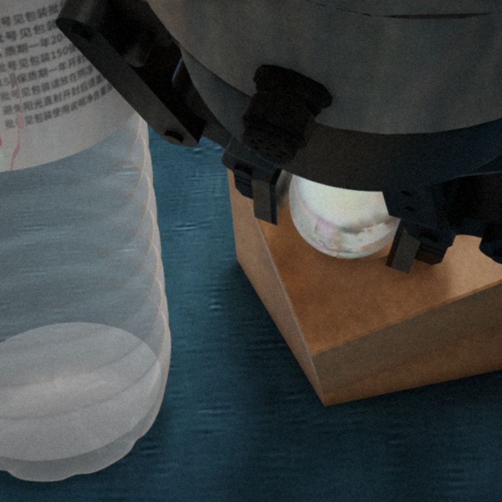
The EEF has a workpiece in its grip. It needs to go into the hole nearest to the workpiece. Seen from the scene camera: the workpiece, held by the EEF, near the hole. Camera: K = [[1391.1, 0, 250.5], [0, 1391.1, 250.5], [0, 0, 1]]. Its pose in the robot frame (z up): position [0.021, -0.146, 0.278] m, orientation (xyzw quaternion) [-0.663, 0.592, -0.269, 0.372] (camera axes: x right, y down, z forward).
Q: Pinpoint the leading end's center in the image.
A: [345, 205]

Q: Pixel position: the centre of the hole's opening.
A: [359, 199]

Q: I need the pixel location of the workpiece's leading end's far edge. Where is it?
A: [336, 154]

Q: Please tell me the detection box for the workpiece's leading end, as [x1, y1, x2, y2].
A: [289, 154, 402, 258]

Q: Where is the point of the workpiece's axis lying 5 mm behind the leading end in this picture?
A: [347, 197]

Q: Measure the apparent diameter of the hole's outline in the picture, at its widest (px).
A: 134 px

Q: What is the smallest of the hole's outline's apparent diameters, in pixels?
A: 121 px

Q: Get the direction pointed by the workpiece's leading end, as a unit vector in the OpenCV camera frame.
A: [-0.04, 0.39, 0.92]

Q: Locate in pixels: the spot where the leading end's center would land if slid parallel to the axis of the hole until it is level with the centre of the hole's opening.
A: [350, 226]

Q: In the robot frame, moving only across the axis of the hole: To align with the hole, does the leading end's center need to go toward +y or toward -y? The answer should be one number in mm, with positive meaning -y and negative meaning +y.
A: 2.0

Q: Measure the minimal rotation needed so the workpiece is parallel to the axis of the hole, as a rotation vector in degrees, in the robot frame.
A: [-9, 0, -6]

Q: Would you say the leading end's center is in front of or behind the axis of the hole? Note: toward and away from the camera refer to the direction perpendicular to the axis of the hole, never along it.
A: in front

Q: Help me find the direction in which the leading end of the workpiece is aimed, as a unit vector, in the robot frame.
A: [0.50, 0.19, -0.84]

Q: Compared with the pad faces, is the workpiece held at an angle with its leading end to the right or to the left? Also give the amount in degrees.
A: left, 1°

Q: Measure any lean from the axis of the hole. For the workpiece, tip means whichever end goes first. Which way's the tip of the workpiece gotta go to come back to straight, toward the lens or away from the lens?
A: Toward

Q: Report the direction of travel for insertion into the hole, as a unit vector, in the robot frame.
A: [0.51, 0.00, -0.86]

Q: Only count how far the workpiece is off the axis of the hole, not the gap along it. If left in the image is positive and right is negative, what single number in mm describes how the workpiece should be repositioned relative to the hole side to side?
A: -4.0 mm

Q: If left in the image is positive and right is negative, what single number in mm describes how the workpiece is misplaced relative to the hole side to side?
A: +4.0 mm

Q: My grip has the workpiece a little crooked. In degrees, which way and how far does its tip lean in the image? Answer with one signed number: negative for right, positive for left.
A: 11°
